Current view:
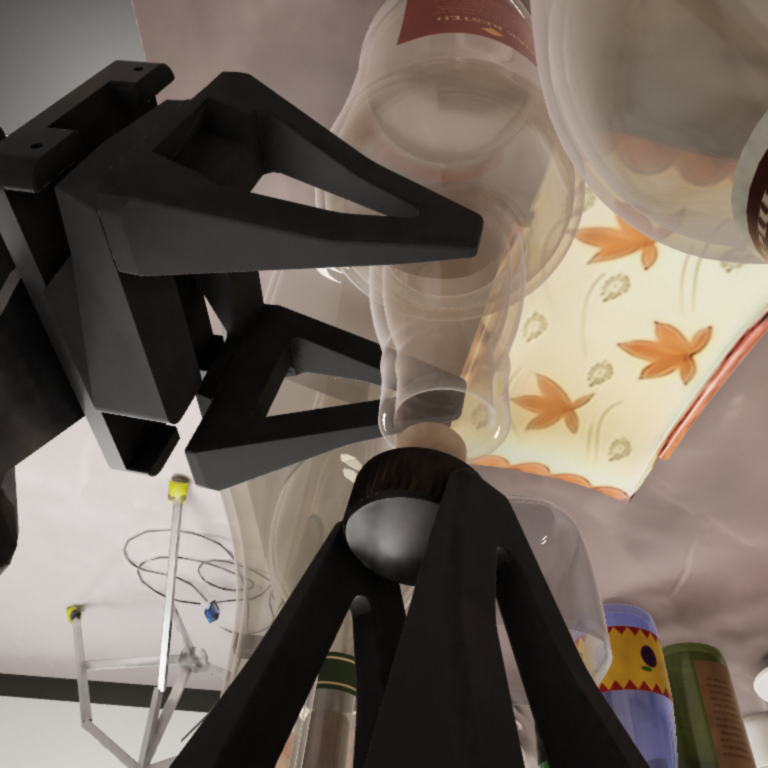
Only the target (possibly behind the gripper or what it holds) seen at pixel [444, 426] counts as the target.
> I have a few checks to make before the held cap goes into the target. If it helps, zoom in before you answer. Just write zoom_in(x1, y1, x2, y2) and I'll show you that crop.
zoom_in(230, 280, 550, 600)
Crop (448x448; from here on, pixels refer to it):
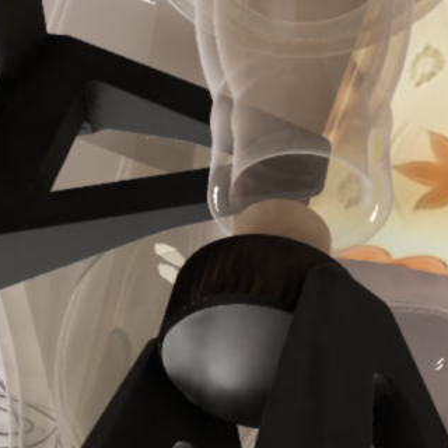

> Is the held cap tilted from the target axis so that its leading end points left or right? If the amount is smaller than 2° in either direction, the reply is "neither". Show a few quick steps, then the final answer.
Leading end at (283, 232)
20 mm back along its center line: (264, 329)
If it were straight, that would be at (279, 339)
The difference has a component of 15.1 px left
At about 7.07 px/mm, that's 15.1 / 7.07 = 2.1 mm
Its rear end leans asin(2.1 / 20) = 6° that way, so its leading end points right
Answer: Right

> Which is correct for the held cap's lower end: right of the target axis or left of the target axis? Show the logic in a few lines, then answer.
Leading end at (283, 232), target at (299, 204)
Gap along the axis ≈ 6.2 mm
Pushed straight in, it lands at (284, 203)
Its miss has a component of 15.5 px left
Scale that way ≈ 6.2 px/mm
Offset = 15.5 / 6.2 = 2.5 mm
Answer: Left

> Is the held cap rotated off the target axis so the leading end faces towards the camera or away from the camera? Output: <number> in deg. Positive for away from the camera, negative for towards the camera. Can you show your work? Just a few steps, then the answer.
If it were straight, the held cap would be seen about 50° from end-on
It's seen about 44° from end-on
Its rear end leans 50 - 44 = 6° towards the camera, so its leading end points away from the camera
Answer: 6

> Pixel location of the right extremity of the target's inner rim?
(371, 207)

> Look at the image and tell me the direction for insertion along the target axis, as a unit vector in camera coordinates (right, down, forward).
[0.08, -0.70, 0.71]

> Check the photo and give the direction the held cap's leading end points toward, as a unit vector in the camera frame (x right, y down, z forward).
[0.19, -0.61, 0.77]

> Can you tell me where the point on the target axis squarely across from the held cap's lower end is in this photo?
(299, 233)
